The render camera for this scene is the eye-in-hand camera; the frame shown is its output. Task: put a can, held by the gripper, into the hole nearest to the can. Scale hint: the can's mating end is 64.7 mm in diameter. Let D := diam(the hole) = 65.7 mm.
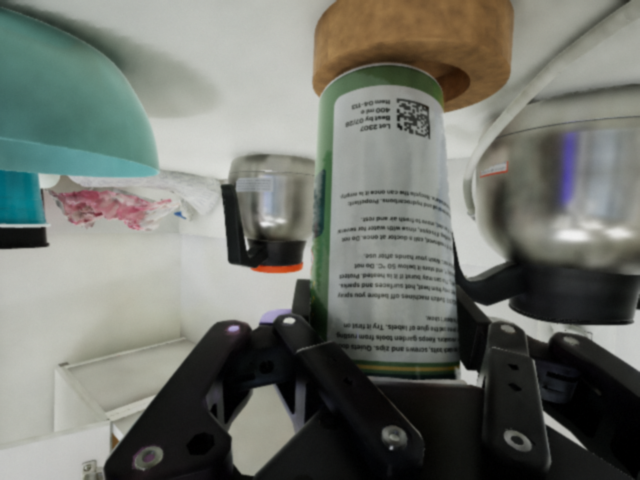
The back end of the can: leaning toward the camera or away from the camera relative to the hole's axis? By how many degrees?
toward, 17°
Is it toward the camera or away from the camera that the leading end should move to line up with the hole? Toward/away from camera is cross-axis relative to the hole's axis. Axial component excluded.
away
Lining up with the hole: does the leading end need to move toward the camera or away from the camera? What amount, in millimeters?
away, 7.5 mm
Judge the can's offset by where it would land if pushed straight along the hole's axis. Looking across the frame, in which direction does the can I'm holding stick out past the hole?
To the left.
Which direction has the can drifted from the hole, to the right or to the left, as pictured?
It has drifted to the left.
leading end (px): (378, 106)
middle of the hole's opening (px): (404, 89)
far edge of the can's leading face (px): (379, 138)
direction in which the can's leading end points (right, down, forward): [0.04, -0.97, 0.25]
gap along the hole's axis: 11.1 mm
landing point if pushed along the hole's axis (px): (379, 84)
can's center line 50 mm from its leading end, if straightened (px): (374, 200)
